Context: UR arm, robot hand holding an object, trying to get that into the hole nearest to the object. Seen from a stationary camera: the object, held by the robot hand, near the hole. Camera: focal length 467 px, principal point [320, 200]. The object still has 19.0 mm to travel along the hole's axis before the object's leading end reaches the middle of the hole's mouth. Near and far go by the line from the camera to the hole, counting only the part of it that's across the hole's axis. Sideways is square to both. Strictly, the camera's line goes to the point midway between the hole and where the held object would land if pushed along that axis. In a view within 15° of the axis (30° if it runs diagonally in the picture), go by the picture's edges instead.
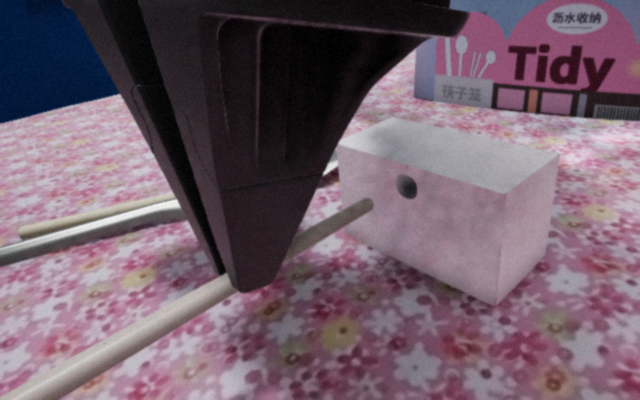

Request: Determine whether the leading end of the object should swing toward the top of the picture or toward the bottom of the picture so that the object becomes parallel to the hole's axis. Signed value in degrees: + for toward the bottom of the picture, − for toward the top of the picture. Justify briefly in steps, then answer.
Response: Leading end at [369, 203]
50 mm back along its center line: [240, 277]
If it were straight, that would be at [241, 277]
The difference has a component of 0.7 px toward the top of the picture
At about 3.79 px/mm, that's 0.7 / 3.79 = 0.2 mm
Its back end leans asin(0.2 / 50) = 0° that way
Final answer: 0
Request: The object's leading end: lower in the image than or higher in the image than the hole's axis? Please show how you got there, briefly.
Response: Leading end at [369, 203], hole at [406, 186]
Gap along the axis ≈ 19.0 mm
Pushed straight in, it lands at [406, 181]
Its miss has a component of 4.4 px toward the top of the picture
Scale that way ≈ 2.89 px/mm
Offset = 4.4 / 2.89 = 1.5 mm
Final answer: Higher
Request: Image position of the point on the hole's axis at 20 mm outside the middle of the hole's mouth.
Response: [367, 209]
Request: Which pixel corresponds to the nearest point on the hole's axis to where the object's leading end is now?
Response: [369, 208]
